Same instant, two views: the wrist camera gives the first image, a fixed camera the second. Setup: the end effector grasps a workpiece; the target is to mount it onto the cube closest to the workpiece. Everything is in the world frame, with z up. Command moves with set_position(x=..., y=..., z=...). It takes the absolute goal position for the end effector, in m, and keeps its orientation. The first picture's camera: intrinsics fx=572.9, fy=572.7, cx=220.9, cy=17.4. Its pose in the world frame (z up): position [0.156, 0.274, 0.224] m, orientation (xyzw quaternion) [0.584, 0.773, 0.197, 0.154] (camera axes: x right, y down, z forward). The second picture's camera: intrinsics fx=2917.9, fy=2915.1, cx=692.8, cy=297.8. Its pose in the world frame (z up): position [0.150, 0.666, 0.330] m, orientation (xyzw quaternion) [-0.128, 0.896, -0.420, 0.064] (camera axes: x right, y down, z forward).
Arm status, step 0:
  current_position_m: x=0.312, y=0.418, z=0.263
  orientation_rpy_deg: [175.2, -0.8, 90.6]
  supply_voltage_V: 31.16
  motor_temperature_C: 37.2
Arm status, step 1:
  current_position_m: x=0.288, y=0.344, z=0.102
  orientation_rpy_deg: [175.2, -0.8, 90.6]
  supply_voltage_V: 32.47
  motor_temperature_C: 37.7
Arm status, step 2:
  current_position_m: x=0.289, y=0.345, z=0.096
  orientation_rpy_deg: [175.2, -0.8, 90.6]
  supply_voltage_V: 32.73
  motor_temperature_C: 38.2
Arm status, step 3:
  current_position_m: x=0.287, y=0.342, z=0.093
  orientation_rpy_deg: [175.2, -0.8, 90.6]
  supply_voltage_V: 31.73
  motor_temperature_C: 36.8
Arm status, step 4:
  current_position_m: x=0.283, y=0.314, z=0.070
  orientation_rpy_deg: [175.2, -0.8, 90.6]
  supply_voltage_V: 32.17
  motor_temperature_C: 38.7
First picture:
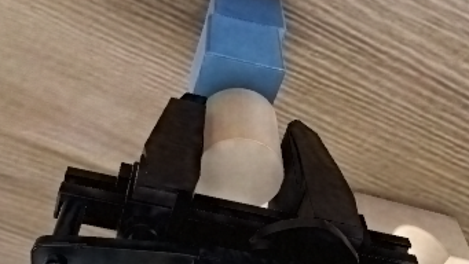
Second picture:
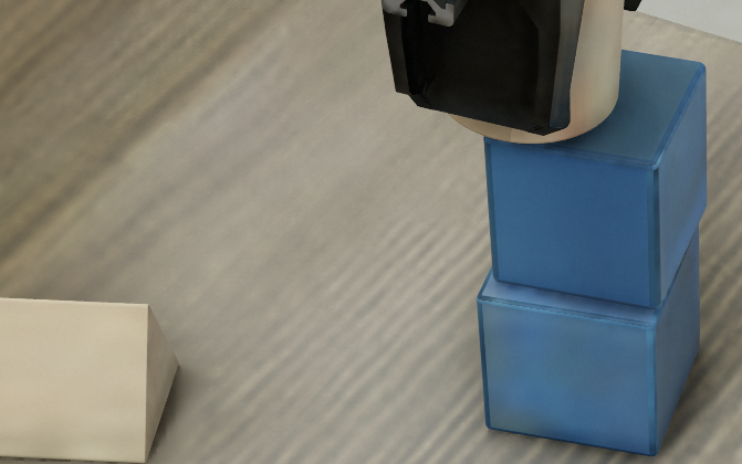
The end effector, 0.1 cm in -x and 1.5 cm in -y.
set_position(x=0.282, y=0.299, z=0.070)
